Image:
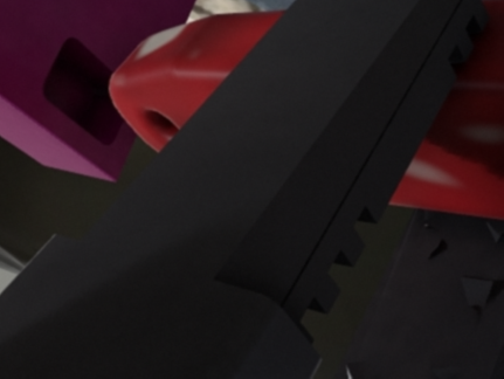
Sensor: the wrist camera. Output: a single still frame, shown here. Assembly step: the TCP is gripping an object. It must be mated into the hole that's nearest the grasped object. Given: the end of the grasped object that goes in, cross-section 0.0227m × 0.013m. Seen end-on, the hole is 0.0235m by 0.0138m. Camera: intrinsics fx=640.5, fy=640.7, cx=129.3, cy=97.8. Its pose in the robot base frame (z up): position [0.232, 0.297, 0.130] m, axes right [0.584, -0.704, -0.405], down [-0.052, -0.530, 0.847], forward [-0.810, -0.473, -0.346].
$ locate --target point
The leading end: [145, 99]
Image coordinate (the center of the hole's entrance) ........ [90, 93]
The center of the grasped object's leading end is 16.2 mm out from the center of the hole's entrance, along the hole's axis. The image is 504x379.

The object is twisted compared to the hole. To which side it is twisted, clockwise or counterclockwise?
Clockwise
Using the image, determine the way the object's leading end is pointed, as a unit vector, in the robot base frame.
[-0.99, -0.02, -0.10]
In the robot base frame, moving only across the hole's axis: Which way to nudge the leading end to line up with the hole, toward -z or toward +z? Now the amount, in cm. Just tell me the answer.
-z, 0.09 cm
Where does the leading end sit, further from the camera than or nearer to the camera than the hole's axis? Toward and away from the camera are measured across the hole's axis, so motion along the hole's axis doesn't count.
Nearer
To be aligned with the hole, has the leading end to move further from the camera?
Yes
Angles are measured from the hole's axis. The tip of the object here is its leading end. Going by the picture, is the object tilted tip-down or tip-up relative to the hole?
tip-down
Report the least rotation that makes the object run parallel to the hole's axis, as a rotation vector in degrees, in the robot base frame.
[1, 5, -16]
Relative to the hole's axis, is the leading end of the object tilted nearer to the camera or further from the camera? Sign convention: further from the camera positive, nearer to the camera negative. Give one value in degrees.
16
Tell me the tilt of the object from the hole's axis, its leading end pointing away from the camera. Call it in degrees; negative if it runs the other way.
16
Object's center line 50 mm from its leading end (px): [382, 107]
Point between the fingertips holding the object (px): [450, 102]
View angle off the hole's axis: 45 deg
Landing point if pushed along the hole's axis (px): [84, 92]
